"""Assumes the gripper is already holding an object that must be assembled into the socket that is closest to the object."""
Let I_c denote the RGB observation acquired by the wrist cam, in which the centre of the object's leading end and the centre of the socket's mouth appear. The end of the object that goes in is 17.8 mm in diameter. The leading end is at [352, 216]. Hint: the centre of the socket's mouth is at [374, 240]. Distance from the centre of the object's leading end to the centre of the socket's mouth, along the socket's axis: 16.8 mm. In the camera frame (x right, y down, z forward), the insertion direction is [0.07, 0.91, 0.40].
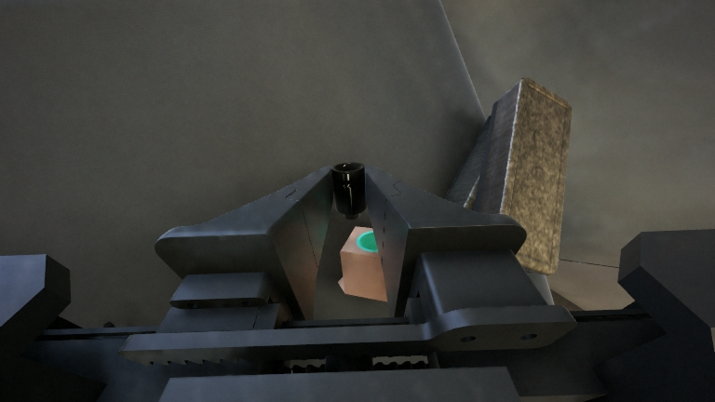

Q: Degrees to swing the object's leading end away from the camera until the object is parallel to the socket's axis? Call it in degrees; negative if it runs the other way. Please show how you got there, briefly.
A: If it were straight, the object would be seen about 62° from end-on
It's seen about 61° from end-on
Its rear end leans 62 - 61 = 1° toward the camera, so its leading end points away from the camera
Answer: -1
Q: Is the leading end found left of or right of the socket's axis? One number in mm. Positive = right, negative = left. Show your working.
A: Leading end at [352, 216], socket at [374, 240]
Gap along the axis ≈ 16.8 mm
Pushed straight in, it lands at [354, 240]
Its miss has a component of 20.6 px left
Scale that way ≈ 1.66 px/mm
Offset = 20.6 / 1.66 = 12.4 mm
Answer: -12.4
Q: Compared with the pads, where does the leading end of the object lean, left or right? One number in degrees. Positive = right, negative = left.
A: 1
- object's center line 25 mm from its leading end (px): [348, 174]
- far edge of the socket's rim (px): [373, 232]
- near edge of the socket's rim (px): [376, 249]
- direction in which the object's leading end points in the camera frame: [0.06, 0.90, 0.42]
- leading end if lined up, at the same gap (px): [373, 215]
